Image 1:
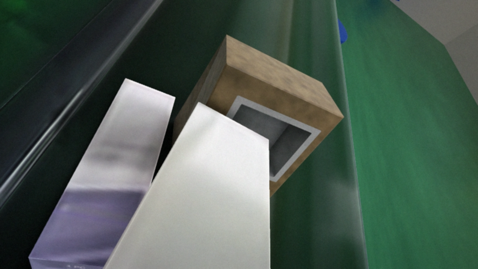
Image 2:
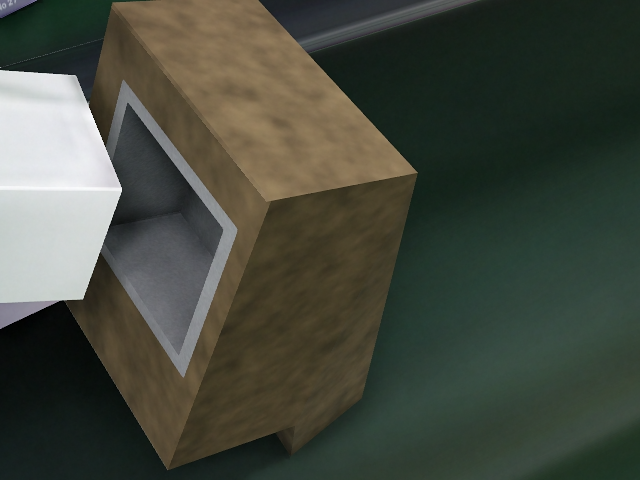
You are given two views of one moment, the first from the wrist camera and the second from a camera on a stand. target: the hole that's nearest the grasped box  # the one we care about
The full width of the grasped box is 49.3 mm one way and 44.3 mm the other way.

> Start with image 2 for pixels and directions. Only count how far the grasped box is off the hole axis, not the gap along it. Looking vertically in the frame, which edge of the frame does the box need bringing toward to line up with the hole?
The bottom edge

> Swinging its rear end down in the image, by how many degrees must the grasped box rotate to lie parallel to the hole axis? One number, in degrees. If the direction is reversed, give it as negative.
9

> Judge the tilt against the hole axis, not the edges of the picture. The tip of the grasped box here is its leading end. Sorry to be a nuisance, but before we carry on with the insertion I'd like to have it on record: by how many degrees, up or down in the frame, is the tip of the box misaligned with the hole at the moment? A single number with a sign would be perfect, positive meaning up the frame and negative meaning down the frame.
-9°

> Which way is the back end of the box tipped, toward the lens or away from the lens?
Away from the lens

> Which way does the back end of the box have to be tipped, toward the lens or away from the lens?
Toward the lens

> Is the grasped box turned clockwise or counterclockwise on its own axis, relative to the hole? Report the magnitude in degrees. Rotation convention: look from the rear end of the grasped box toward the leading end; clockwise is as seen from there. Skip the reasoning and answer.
Clockwise, 2°

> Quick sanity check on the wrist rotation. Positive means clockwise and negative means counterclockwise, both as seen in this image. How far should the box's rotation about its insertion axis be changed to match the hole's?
-2°

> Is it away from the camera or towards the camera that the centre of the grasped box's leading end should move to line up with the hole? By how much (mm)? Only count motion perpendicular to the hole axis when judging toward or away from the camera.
Towards, 24.3 mm

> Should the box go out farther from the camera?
No
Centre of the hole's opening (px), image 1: (259, 145)
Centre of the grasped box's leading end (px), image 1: (218, 146)
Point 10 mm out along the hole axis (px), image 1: (261, 155)
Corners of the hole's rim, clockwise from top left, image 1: (241, 103), (311, 133), (273, 177), (210, 156)
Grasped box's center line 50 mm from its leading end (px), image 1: (201, 205)
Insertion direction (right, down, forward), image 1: [-0.04, -0.63, 0.78]
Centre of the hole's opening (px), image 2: (153, 229)
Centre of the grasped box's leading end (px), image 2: (79, 187)
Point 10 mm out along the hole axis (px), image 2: (121, 235)
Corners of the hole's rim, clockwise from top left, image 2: (127, 101), (223, 229), (178, 356), (94, 229)
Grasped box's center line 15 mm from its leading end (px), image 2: (28, 186)
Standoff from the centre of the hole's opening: 8.2 mm
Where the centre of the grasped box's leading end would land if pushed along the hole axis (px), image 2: (104, 182)
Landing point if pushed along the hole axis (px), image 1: (218, 138)

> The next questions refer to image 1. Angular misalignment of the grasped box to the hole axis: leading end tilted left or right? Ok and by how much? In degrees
Right, 7°

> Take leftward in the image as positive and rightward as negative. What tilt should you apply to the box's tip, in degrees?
7°
